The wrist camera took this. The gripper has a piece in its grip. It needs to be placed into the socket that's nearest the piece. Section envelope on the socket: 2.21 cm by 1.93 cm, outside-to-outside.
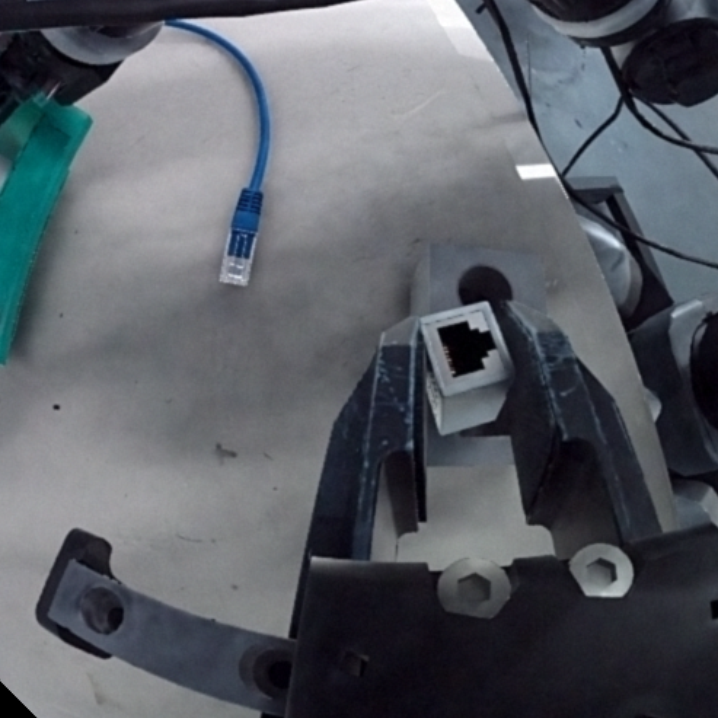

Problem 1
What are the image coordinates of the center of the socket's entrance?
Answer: (489, 401)
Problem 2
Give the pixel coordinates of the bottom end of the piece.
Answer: (458, 397)
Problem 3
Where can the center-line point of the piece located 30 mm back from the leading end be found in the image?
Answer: (465, 355)
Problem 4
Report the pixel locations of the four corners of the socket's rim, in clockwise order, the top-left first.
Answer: (459, 365), (516, 367), (518, 435), (459, 437)
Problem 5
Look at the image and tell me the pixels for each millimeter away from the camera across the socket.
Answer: 3.0
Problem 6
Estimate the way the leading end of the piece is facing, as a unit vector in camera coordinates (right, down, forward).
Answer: [0.01, 0.55, 0.84]
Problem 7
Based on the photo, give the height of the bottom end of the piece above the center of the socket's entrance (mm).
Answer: 5.7 mm
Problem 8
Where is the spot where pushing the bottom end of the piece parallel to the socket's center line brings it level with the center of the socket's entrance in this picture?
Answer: (453, 399)
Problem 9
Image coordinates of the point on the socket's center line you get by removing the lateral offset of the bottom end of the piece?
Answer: (495, 399)
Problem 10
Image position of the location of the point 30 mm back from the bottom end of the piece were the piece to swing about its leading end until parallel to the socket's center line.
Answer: (496, 384)
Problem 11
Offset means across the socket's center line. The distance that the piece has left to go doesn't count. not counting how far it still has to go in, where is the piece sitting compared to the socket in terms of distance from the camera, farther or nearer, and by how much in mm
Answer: nearer, 11.0 mm
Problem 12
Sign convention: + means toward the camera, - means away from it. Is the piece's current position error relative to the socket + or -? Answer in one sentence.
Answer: The error is +.
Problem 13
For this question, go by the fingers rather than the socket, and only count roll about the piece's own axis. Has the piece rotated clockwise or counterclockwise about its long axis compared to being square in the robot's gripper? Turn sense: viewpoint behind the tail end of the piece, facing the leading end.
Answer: counterclockwise
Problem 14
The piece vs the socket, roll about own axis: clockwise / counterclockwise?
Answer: counterclockwise
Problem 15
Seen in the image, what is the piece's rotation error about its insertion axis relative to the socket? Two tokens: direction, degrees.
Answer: anticlockwise 15
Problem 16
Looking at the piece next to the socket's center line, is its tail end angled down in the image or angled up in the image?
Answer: up
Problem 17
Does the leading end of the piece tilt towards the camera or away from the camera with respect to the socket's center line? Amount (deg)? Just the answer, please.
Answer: away, 9 degrees
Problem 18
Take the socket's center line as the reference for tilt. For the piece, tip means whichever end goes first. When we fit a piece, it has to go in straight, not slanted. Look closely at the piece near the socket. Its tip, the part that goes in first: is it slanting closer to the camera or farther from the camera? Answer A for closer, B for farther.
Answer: B
